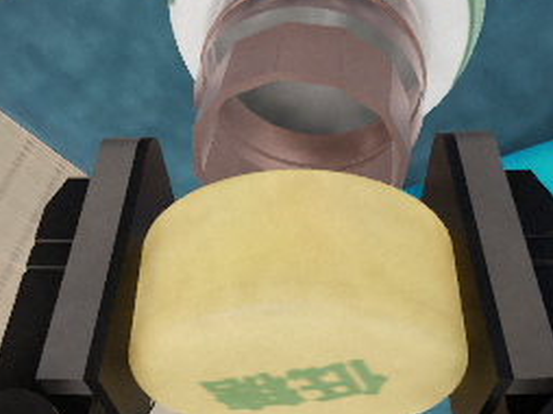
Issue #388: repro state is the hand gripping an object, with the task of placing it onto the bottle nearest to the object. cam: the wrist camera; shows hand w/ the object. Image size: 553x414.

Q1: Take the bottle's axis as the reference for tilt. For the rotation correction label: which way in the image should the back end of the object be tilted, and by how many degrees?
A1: Left, 7°

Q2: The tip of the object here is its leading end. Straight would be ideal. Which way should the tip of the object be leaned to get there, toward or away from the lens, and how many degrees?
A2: Away from the lens, 7°

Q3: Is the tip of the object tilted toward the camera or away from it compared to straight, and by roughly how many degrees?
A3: Toward the camera, 7°

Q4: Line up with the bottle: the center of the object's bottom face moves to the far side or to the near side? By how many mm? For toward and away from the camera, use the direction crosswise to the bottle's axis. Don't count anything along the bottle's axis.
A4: 2.1 mm to the far side

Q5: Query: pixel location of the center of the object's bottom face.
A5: [296, 266]

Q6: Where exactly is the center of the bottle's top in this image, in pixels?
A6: [297, 166]

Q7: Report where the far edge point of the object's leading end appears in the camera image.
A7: [283, 332]

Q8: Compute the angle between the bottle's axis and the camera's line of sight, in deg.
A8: 42

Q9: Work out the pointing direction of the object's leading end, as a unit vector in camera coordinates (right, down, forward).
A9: [0.01, -0.83, 0.55]

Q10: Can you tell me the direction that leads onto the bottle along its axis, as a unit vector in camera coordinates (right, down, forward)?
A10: [0.13, -0.75, 0.65]

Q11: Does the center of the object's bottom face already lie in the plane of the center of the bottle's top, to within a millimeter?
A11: no

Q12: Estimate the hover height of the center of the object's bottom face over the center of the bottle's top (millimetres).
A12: 21.9

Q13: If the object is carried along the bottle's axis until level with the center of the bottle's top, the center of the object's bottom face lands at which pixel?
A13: [311, 158]

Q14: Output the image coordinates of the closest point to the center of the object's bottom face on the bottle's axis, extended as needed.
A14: [280, 273]
